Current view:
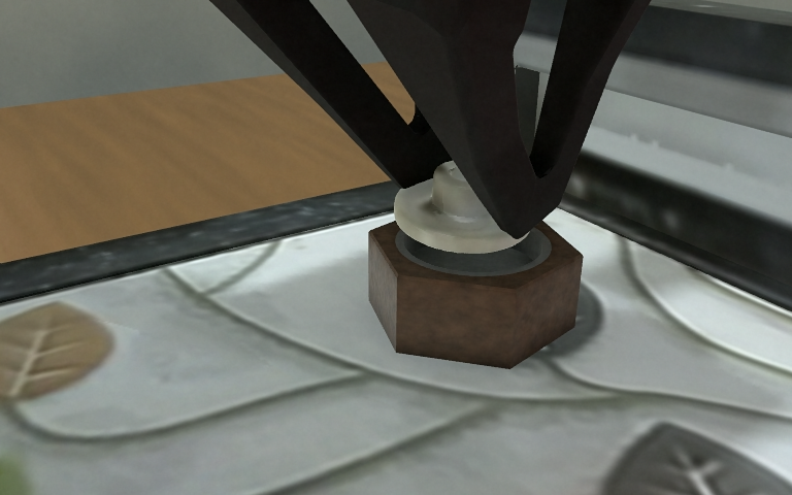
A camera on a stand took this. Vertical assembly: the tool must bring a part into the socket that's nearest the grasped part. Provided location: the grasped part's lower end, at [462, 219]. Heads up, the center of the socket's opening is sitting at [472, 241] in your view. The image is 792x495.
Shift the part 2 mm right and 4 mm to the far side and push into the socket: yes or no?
No. Swing the part's rear end 3° left and 7° to the far side, pivoting on its leading end. Then make that move, and push it straight in.
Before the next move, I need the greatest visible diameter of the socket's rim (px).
139 px
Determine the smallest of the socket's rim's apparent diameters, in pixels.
56 px
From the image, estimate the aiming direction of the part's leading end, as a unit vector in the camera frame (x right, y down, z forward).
[-0.04, 0.85, 0.53]
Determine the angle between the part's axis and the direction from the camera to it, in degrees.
60°
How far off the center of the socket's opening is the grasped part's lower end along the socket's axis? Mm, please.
7 mm
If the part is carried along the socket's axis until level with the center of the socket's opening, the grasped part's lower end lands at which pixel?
[461, 247]
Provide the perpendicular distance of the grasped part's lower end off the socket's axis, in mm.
5 mm
